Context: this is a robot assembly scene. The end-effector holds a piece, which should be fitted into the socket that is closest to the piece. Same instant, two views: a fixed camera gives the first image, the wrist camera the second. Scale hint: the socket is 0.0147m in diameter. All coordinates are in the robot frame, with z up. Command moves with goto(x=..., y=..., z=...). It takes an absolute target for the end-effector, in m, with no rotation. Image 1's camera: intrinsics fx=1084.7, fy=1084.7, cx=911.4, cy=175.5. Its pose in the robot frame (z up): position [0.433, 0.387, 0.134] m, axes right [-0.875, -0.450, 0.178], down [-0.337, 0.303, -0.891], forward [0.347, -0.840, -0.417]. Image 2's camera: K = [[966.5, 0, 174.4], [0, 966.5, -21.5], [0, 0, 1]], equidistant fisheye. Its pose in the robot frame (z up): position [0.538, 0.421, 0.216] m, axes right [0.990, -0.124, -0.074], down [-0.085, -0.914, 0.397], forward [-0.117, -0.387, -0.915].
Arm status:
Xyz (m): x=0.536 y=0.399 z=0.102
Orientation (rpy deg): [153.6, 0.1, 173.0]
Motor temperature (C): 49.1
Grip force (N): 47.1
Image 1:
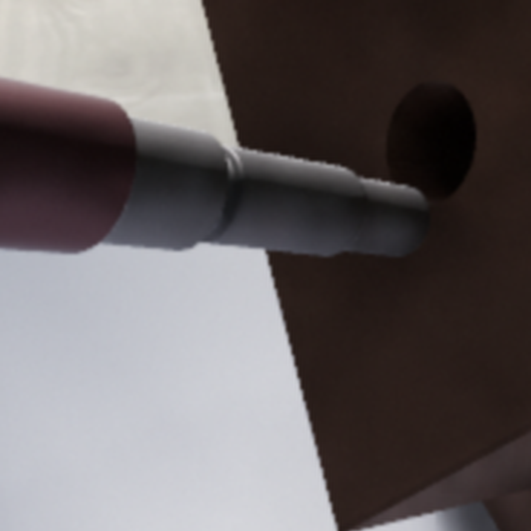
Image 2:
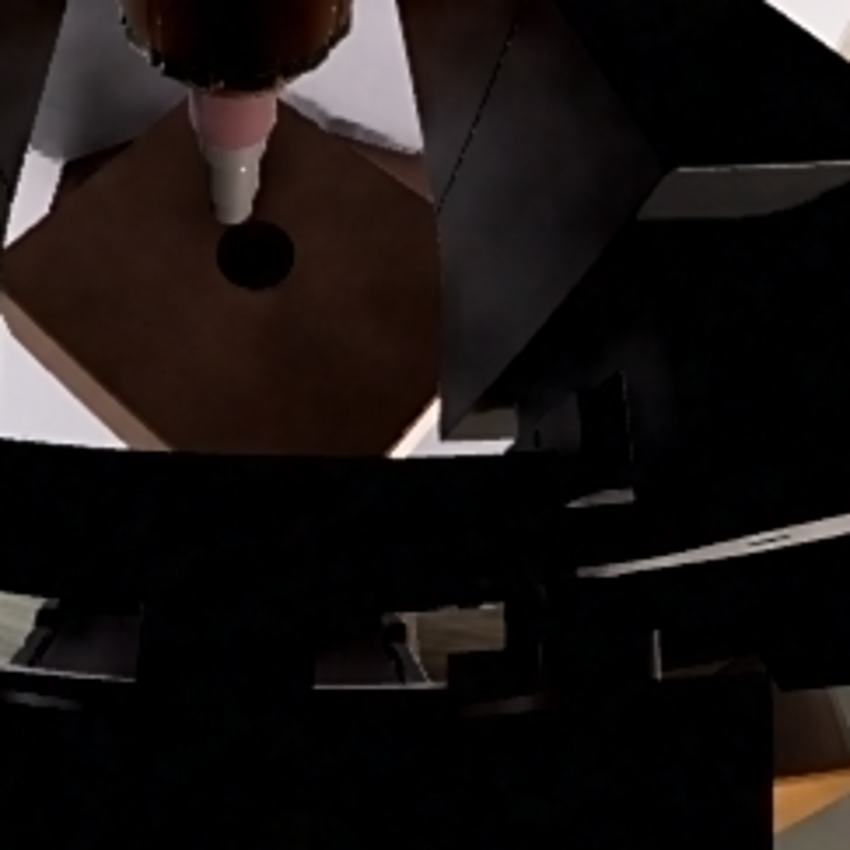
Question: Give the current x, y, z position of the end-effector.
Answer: x=0.536 y=0.399 z=0.102
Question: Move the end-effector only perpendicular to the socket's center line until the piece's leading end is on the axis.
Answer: goto(x=0.540, y=0.395, z=0.110)
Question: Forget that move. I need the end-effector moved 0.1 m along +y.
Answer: goto(x=0.536, y=0.499, z=0.102)
